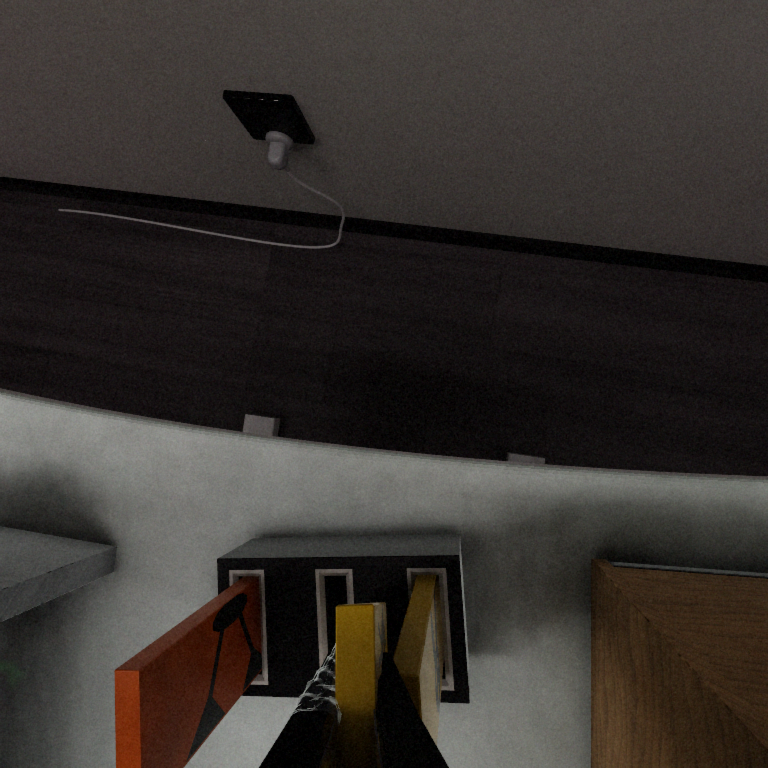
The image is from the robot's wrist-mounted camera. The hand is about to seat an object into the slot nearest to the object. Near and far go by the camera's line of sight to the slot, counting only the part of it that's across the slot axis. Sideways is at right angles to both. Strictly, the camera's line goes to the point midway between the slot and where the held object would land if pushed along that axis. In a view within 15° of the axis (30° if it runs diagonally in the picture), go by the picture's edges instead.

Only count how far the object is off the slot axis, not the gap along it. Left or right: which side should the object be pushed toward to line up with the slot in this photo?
left
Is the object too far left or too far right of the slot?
right
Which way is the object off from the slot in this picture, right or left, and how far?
Right, 17.3 mm
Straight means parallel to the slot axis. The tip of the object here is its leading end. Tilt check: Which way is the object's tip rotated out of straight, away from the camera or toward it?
The tip is rotated 22° away from the camera.
